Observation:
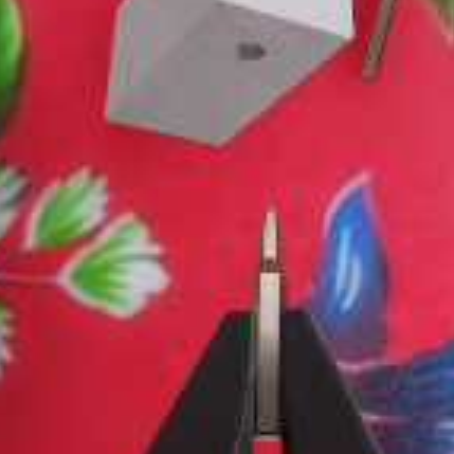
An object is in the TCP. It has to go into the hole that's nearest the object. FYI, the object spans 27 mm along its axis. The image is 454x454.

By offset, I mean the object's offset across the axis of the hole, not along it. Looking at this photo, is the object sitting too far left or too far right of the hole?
It's sitting too far right.
